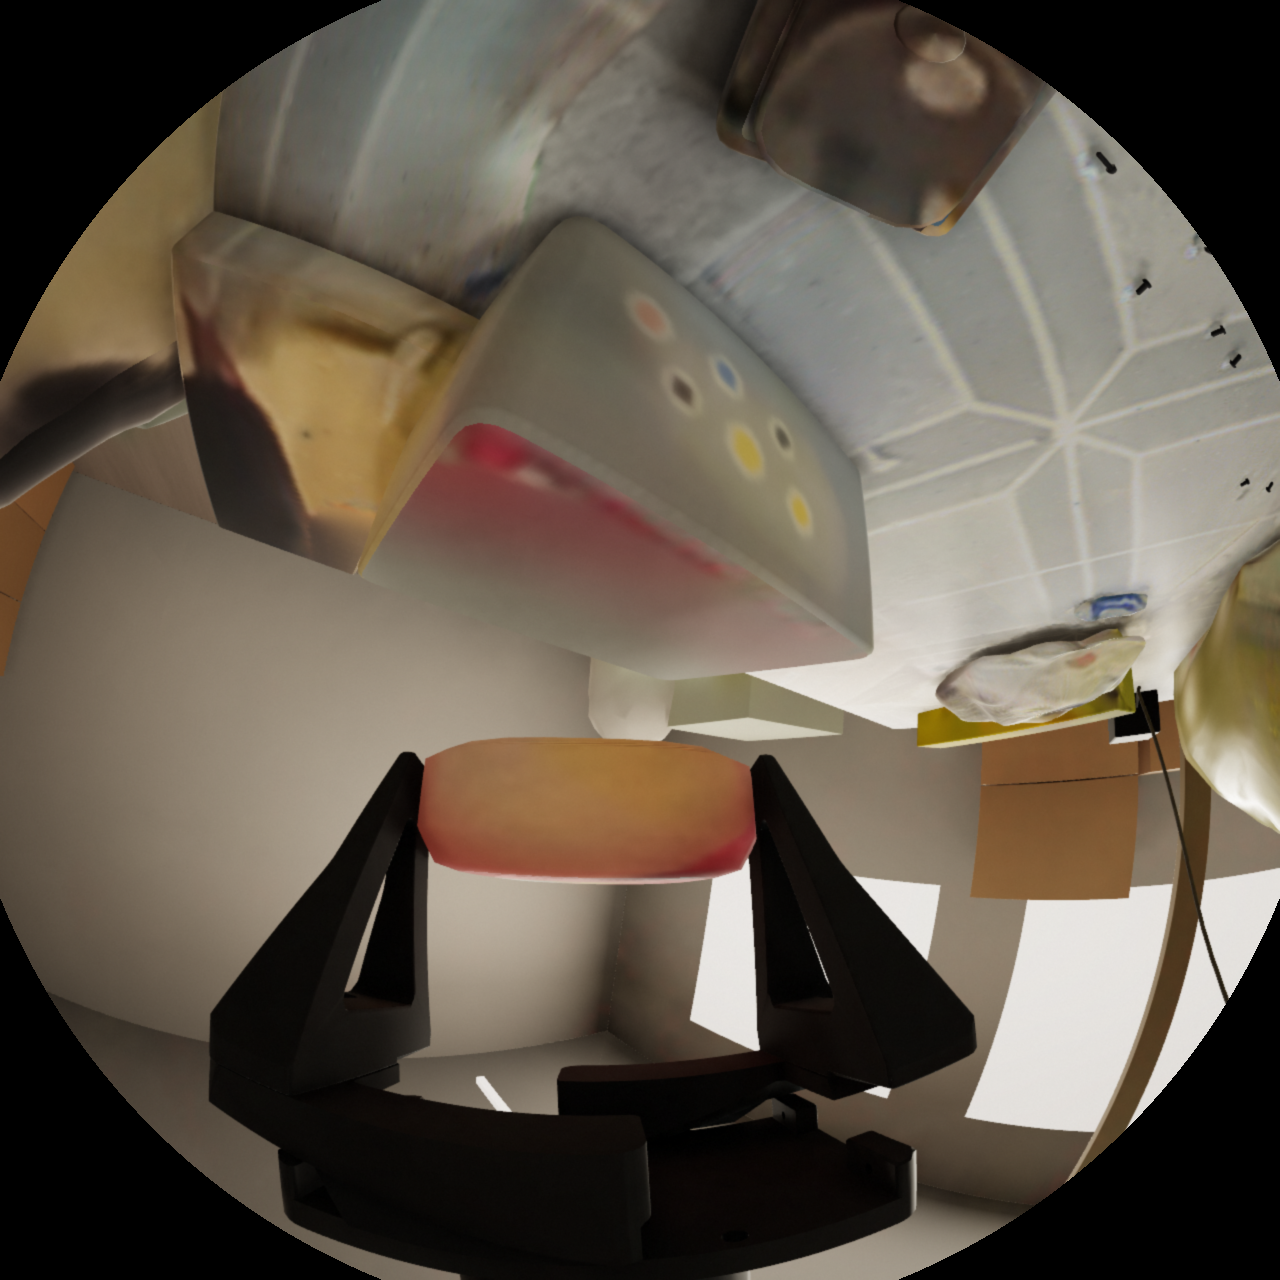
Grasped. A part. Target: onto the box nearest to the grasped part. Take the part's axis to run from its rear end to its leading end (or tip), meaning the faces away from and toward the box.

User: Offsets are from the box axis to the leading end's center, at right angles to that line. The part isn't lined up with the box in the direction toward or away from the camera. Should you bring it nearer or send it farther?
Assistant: Nearer

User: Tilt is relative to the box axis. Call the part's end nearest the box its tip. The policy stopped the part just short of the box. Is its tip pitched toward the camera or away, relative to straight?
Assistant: Its tip is pitched away from the camera.

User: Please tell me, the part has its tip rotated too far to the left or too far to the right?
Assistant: Too far to the left.
